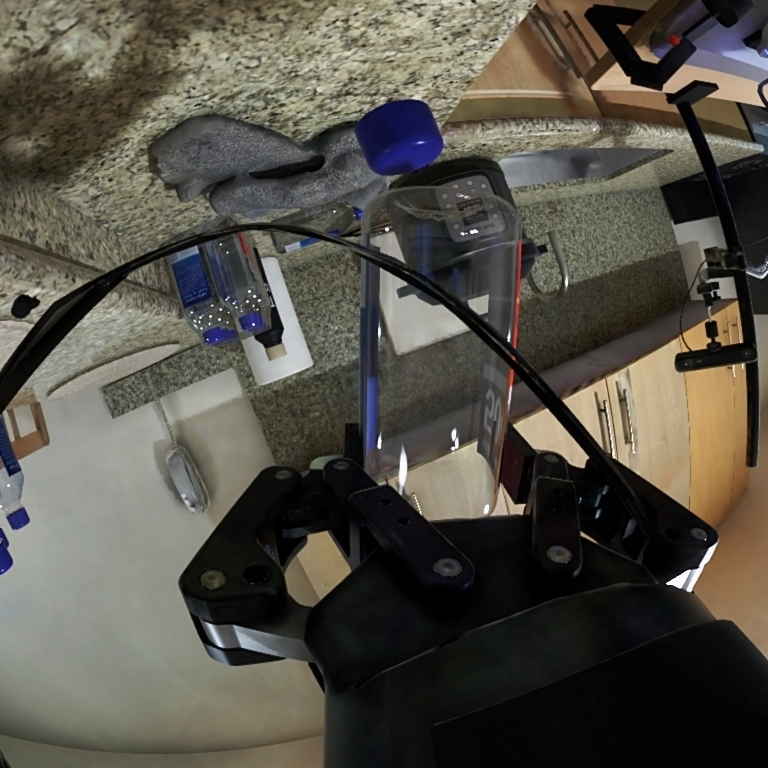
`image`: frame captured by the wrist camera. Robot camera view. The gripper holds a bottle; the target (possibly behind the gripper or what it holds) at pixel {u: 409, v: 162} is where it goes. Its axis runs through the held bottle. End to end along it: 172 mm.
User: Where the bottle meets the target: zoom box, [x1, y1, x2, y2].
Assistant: [260, 60, 630, 430]
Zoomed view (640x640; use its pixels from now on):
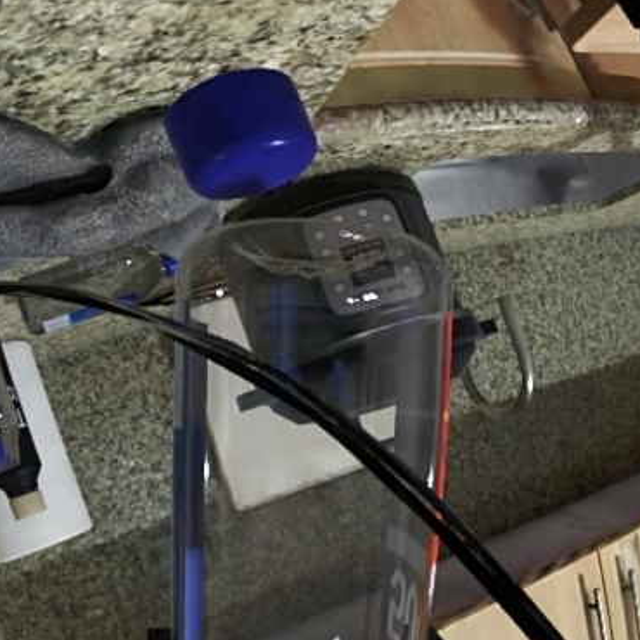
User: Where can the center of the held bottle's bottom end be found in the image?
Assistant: [311, 242]
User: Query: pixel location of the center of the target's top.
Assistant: [259, 176]
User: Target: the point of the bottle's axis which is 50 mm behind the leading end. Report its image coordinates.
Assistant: [305, 449]
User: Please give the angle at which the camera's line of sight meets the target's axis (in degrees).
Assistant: 69°
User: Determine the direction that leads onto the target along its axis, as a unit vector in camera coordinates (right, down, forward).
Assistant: [-0.33, -0.93, -0.16]
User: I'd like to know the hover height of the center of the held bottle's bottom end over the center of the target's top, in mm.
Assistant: 15.2 mm
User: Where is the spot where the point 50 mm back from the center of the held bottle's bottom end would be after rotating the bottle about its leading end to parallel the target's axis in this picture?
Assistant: [380, 440]
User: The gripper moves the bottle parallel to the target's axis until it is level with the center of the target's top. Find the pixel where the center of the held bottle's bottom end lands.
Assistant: [289, 187]
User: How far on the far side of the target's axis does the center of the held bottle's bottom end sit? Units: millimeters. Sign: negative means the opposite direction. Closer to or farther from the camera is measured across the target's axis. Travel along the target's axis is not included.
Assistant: 14.5
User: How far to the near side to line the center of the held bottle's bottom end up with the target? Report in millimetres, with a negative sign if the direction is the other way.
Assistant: 14.5
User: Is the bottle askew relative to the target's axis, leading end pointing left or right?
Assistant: right
